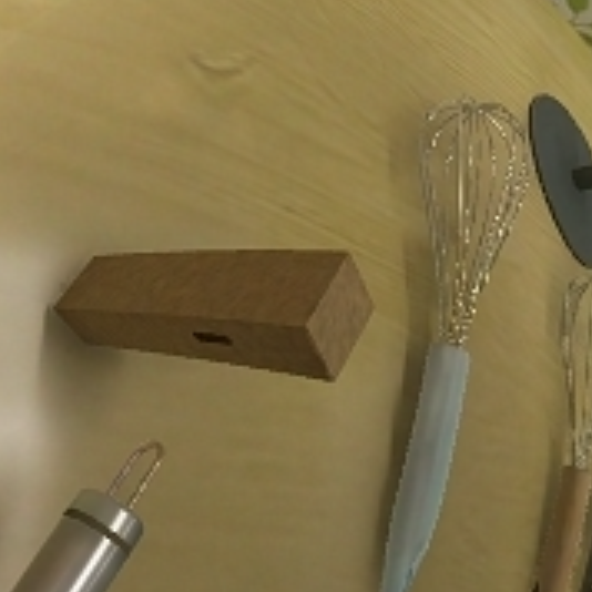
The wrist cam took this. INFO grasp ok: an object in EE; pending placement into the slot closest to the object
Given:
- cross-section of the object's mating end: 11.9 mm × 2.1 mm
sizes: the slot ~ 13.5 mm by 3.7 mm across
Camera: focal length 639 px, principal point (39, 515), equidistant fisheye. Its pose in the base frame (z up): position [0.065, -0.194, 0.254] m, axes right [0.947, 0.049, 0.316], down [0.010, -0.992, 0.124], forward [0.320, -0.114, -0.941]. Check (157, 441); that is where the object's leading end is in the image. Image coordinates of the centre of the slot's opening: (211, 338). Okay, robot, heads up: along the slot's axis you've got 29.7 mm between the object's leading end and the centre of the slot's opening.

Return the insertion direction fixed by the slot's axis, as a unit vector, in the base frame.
[0.57, 0.82, 0.00]
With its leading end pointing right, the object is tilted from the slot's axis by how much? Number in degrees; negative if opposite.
-1
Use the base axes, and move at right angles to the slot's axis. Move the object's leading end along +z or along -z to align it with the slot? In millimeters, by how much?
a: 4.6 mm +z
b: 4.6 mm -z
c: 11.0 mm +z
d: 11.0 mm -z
a
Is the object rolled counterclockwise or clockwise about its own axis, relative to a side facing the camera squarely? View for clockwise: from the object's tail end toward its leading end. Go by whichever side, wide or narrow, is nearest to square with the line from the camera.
clockwise
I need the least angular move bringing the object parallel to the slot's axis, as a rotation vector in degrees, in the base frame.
[3, -2, 0]
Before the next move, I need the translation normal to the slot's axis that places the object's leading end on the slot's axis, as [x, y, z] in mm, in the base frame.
[-4.7, 3.2, 4.6]
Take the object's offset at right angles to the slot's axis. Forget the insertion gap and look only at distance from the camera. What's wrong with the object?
Too far from the camera.
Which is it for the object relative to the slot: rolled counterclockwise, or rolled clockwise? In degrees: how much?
Unclear from this view: somewhere between 6 deg clockwise and 28 deg counterclockwise. I'd look again from closer, or from another side.
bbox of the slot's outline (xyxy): [192, 331, 232, 345]
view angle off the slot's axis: 63 deg
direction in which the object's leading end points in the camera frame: [0.56, -0.81, 0.16]
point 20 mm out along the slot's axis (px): (171, 397)
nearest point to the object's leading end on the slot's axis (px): (150, 427)
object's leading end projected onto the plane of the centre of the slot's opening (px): (216, 354)
